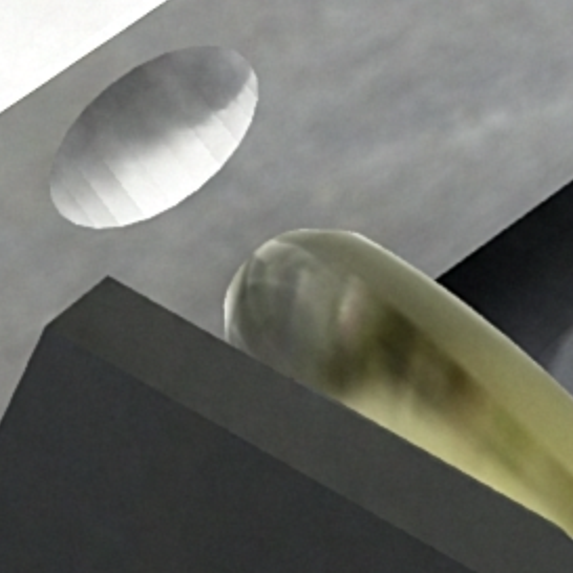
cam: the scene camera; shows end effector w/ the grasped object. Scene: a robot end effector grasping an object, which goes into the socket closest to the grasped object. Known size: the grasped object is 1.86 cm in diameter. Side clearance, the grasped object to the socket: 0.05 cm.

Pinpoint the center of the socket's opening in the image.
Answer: (155, 138)

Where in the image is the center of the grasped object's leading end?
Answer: (274, 281)

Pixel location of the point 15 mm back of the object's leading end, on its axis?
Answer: (389, 391)

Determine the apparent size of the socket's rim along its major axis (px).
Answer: 242

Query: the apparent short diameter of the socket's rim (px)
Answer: 135

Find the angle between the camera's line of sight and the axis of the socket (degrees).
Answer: 55

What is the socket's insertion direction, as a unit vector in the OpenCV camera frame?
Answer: [-0.58, -0.60, 0.55]

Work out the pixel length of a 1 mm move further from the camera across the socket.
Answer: 6.9

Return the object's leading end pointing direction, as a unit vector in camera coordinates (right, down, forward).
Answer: [-0.65, -0.49, 0.58]

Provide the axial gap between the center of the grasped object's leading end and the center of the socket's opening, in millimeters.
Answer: 15

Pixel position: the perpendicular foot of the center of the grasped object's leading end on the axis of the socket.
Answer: (251, 260)

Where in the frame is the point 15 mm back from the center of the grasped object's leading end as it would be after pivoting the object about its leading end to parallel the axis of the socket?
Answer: (376, 411)

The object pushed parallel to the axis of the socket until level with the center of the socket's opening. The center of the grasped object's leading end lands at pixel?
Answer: (179, 159)

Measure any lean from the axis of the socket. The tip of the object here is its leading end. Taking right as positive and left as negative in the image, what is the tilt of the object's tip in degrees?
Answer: -7°

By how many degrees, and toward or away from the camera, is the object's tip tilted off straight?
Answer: 4 degrees, away from the camera.

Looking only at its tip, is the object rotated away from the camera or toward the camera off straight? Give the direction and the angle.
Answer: Away from the camera, 4°

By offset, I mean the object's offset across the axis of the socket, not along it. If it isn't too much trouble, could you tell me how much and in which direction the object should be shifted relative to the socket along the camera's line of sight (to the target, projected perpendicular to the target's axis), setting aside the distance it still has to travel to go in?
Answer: 5 mm toward the camera
